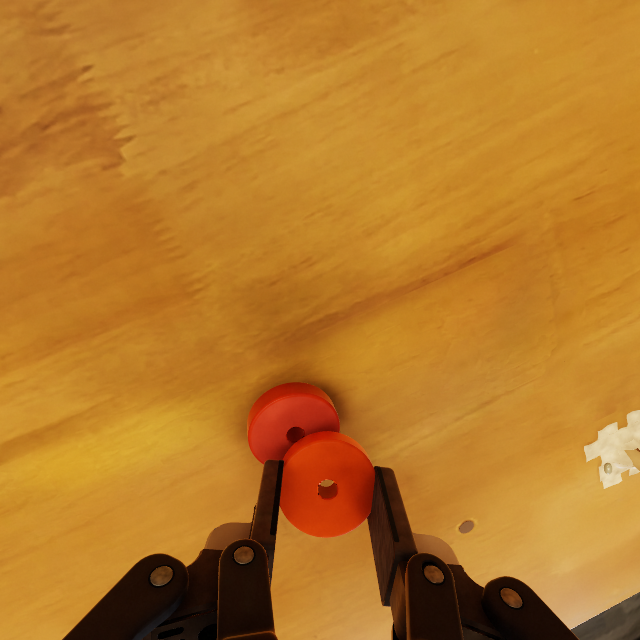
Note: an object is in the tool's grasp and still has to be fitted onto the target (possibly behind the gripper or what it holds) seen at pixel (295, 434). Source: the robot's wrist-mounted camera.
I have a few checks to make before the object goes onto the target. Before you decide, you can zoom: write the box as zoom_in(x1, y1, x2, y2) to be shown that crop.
zoom_in(230, 300, 460, 530)
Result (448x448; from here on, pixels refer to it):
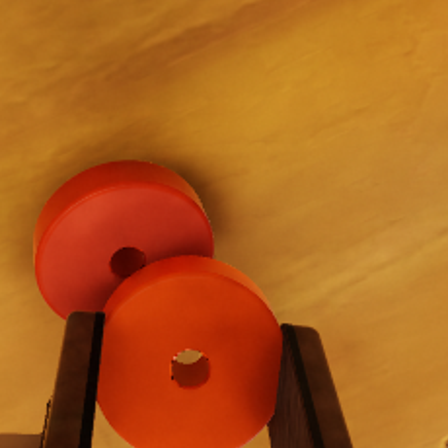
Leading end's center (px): [187, 345]
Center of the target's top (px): [127, 262]
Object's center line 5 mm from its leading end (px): [188, 357]
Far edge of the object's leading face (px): [208, 432]
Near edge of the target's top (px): [104, 187]
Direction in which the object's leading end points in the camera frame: [-0.05, -0.05, 1.00]
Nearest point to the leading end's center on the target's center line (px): [135, 296]
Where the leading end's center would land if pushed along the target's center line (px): [176, 310]
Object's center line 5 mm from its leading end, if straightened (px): [193, 364]
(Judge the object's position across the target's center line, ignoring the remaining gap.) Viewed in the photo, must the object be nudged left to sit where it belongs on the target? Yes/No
Yes
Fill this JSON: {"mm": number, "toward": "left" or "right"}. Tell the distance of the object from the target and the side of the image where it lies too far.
{"mm": 6.9, "toward": "right"}
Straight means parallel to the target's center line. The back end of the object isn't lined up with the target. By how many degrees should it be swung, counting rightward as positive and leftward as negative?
+5.1°
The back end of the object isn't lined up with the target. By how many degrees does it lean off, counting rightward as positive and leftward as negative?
-5.1°
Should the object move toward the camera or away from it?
toward
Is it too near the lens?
No
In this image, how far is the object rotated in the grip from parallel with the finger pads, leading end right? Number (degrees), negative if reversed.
0.1
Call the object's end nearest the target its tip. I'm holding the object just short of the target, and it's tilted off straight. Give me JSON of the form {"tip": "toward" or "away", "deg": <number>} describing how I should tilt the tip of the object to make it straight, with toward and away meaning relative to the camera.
{"tip": "toward", "deg": 19.4}
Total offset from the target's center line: 17.0 mm
